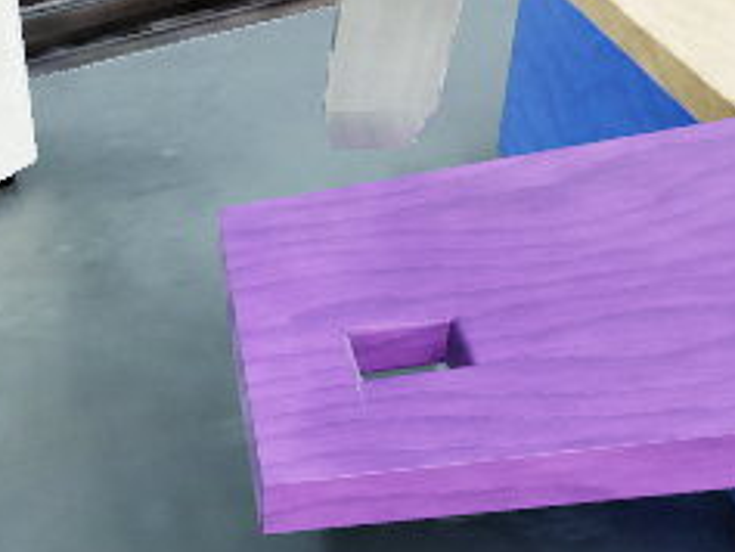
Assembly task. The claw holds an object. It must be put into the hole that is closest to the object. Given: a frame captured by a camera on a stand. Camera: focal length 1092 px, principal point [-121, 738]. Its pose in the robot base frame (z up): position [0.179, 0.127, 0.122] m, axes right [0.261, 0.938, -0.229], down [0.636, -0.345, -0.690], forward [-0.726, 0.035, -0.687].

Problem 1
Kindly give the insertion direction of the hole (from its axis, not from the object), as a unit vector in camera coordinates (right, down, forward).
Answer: [0.23, 0.69, 0.69]
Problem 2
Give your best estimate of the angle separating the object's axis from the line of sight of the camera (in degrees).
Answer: 73
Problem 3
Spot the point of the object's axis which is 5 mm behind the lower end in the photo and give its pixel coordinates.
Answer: [381, 81]
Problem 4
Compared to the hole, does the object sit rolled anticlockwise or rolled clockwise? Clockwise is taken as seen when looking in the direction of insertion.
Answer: Clockwise
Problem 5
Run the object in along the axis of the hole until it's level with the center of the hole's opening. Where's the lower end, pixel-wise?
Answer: [353, 360]
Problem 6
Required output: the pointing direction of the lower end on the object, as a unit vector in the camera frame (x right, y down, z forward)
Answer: [0.10, 0.70, 0.71]
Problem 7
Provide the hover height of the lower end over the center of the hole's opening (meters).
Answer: 0.024
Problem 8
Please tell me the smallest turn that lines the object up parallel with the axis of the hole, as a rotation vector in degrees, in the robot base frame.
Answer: [7, -2, 0]
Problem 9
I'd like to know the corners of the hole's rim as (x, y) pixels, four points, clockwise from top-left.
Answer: [346, 329], [453, 314], [475, 363], [360, 378]
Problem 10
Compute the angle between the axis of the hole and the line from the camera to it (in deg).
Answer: 62
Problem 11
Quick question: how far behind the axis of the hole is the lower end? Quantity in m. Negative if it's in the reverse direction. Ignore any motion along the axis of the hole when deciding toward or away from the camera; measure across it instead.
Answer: -0.003
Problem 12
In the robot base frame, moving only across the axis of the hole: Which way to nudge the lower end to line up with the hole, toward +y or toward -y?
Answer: +y
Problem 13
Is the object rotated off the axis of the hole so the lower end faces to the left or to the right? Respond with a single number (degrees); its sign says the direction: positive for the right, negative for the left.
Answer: -7
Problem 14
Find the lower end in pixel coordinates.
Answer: [370, 138]
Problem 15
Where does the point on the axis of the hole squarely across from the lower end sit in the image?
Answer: [433, 120]
